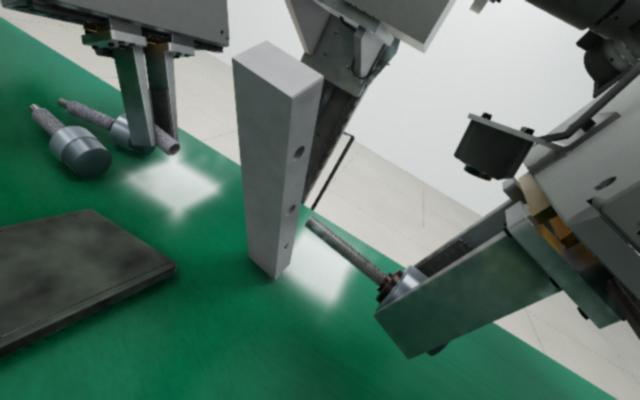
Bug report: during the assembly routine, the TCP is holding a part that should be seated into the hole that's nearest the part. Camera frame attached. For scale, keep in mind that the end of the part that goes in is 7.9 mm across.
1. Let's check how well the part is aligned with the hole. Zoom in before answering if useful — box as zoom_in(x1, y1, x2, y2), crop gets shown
zoom_in(270, 170, 370, 270)
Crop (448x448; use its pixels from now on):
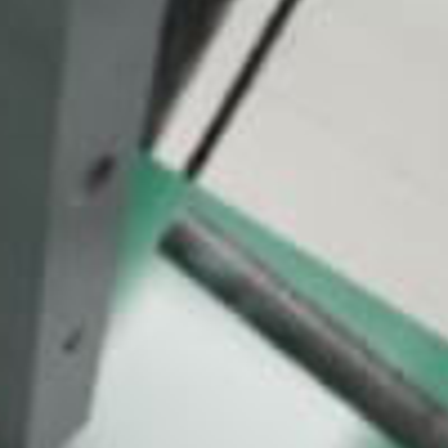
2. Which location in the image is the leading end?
[176, 229]
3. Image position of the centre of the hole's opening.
[93, 180]
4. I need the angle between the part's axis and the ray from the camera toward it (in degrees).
75 degrees
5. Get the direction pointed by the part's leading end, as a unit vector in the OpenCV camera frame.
[-0.76, -0.59, 0.27]
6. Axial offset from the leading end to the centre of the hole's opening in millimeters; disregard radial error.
15 mm
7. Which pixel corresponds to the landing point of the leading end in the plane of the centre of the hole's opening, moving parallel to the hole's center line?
[89, 161]
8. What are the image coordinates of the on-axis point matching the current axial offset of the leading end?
[177, 247]
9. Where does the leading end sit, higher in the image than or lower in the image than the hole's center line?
Higher
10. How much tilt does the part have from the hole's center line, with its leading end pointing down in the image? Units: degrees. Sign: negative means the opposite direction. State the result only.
-1
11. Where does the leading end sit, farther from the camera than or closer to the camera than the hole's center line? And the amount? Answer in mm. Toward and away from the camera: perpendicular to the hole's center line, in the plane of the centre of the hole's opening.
Closer, 7 mm
